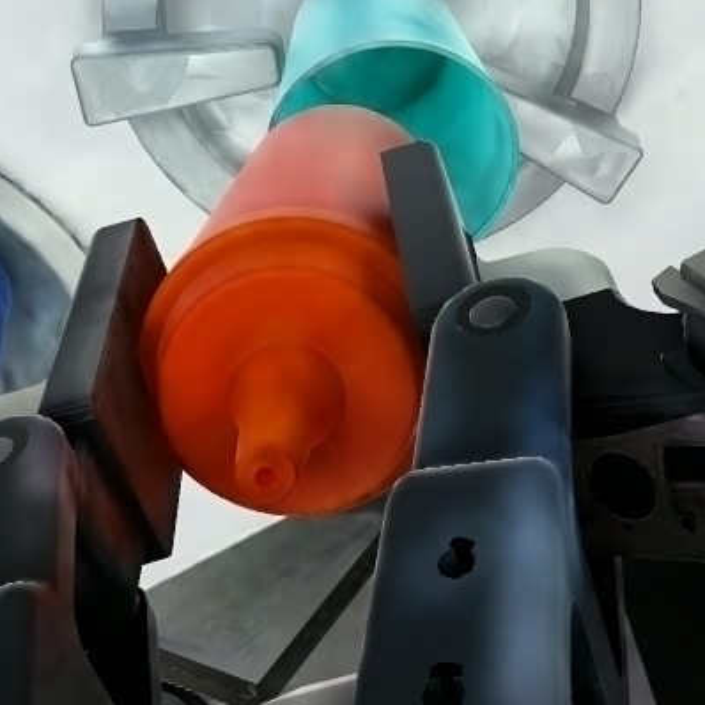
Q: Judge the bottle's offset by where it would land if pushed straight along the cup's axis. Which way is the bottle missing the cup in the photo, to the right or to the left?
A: It's missing it to the left.

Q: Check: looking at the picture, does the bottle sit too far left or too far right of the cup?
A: Too far left

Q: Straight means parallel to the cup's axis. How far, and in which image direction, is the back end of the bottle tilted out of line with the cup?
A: 3° to the left

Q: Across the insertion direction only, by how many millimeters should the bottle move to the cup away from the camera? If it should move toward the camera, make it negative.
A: -1.8 mm

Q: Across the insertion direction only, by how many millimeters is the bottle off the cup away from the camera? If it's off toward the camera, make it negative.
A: +1.8 mm

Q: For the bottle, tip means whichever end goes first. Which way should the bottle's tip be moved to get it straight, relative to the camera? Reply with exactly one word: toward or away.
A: toward

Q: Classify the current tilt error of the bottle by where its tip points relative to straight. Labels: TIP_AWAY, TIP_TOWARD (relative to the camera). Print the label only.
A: TIP_AWAY

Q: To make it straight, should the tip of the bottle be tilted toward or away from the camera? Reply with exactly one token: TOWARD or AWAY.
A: TOWARD
